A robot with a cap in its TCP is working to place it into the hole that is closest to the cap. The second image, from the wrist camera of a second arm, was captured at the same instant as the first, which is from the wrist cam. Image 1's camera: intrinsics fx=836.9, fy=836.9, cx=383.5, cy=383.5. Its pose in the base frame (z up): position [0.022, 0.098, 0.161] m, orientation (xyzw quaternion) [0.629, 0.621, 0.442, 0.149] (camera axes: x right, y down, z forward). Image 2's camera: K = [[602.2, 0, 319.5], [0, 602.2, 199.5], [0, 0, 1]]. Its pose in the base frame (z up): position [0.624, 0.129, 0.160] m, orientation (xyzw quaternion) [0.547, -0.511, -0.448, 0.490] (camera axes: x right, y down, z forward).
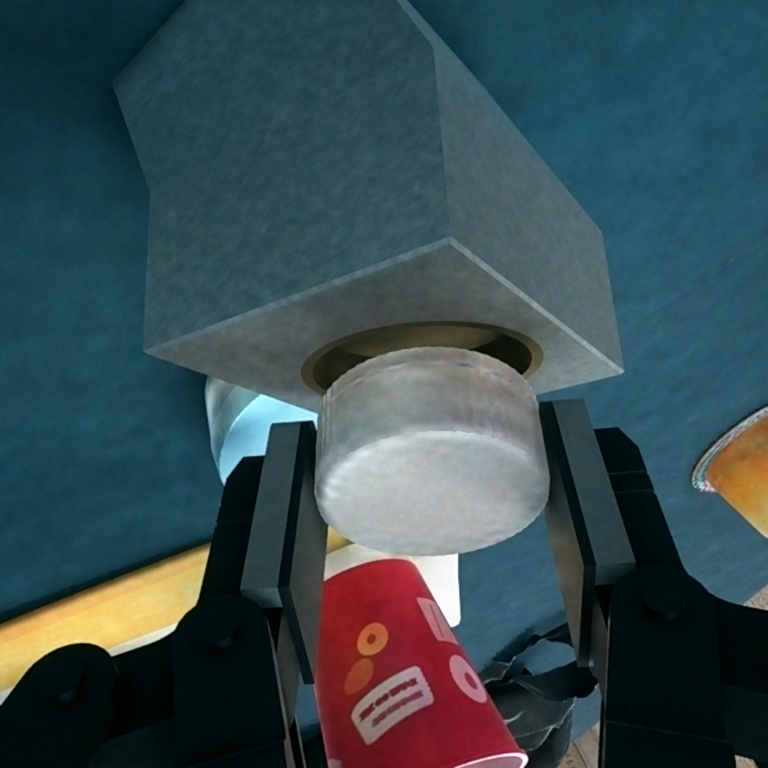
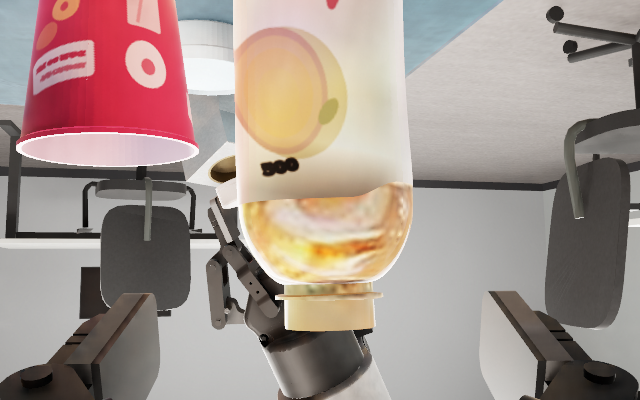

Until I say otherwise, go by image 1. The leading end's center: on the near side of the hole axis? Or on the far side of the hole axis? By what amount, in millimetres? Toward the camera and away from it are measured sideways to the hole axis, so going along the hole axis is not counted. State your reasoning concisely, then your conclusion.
Image 1: leading end at (427, 420), hole at (421, 370)
Image 2: leading end at (238, 181), hole at (234, 169)
Let g be the gap along the axis, d the offset away from image 1's camera, and s the offset to the right in image 1
s ≈ 0.3 mm
In image 1 it looks 8.8 mm out along the axis: 0.94 g + 0.35 d = 8.8
In image 2 it looks 9.9 mm out along the axis: 0.86 g - 0.49 d + 0.15 s = 9.9
Solving: g = 10.2 mm, d = -2.2 mm
Answer: near side, 2.2 mm
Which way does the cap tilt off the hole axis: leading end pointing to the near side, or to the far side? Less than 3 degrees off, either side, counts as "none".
far side
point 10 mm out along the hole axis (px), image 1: (425, 422)
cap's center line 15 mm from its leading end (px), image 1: (432, 492)
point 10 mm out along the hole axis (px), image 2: (237, 179)
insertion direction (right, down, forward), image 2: [-0.28, -0.85, 0.44]
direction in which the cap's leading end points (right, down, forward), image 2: [-0.36, -0.93, 0.10]
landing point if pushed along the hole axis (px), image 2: (235, 170)
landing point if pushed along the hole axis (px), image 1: (423, 365)
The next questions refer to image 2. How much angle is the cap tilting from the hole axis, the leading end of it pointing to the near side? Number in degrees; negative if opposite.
20
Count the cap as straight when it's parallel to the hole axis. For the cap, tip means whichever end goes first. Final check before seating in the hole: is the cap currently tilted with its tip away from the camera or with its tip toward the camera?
It is tilted with its tip 20° toward the camera.
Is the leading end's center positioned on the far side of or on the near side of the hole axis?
far side
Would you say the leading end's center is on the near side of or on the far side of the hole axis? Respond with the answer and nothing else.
far side
